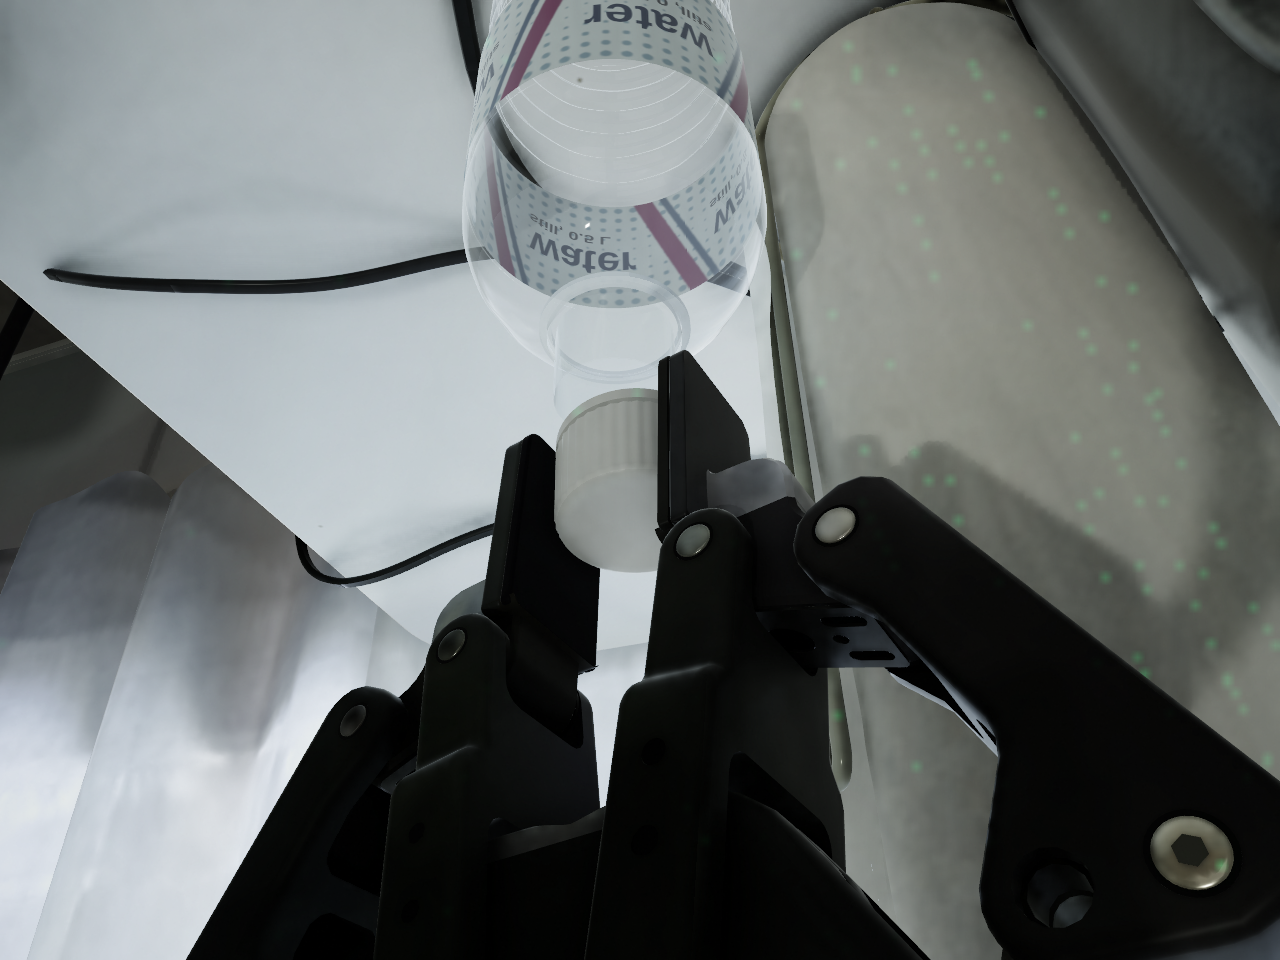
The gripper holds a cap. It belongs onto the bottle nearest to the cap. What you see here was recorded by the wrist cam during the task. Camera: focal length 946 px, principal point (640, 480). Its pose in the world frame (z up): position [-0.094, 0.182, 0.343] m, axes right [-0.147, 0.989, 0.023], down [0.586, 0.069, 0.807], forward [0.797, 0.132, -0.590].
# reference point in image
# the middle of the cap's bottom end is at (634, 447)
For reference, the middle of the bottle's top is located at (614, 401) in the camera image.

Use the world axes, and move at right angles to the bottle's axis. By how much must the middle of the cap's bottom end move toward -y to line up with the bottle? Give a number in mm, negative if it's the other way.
4

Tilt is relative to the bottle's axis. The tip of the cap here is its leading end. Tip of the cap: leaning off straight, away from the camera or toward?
Away

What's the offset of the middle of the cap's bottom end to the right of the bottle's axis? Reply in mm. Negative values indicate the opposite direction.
3

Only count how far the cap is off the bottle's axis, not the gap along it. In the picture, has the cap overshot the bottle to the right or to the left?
It has overshot to the right.

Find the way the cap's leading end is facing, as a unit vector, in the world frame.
[0.12, 0.01, -0.99]

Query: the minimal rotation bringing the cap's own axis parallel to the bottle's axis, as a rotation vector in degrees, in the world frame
[-1, 7, 0]

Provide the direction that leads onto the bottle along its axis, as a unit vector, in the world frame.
[0.00, 0.00, -1.00]

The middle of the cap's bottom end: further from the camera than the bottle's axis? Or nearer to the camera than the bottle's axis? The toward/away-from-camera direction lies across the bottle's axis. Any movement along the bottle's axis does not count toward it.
Further

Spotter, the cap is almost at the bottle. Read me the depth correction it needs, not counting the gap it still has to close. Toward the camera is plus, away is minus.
+2 mm

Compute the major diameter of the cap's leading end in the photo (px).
157

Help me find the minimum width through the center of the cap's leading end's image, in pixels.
111

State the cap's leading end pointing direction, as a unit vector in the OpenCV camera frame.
[-0.03, -0.73, 0.69]

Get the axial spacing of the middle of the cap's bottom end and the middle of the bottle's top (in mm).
9

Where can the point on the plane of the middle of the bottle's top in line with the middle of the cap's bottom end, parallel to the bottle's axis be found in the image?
(633, 409)
